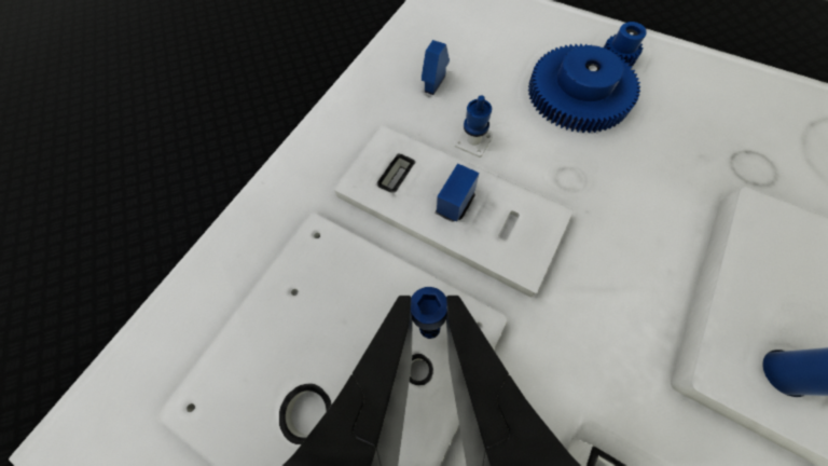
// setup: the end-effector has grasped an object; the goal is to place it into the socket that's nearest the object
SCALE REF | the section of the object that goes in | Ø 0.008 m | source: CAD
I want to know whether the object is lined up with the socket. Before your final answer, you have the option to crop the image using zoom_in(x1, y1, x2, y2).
zoom_in(350, 260, 510, 420)
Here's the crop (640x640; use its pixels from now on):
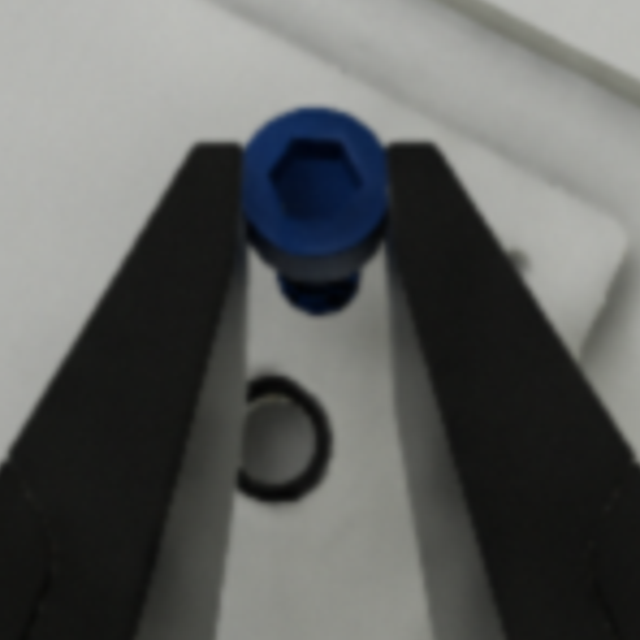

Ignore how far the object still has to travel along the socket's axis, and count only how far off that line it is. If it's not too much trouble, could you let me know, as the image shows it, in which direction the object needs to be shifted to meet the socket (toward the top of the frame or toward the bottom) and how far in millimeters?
Toward the bottom of the frame, 14.2 mm

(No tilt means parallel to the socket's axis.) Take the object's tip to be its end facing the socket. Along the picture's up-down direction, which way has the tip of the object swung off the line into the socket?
Downward

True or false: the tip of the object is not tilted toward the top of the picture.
True

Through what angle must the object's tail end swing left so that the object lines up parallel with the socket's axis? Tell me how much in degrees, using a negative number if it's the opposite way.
-1

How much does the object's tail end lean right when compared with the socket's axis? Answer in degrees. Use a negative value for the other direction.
-1

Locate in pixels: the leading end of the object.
[318, 275]

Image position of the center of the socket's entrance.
[273, 439]

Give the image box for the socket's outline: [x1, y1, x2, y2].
[232, 395, 315, 484]

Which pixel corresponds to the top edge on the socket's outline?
[273, 394]

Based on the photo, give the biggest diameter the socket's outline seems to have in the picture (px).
89 px

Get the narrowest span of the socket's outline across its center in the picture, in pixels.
82 px

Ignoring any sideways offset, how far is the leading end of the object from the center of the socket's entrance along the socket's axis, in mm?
Unclear when looking along the axis: roughly 17 to 34 mm. A look from the side would help.

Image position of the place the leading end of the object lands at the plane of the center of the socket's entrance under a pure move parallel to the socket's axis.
[318, 301]
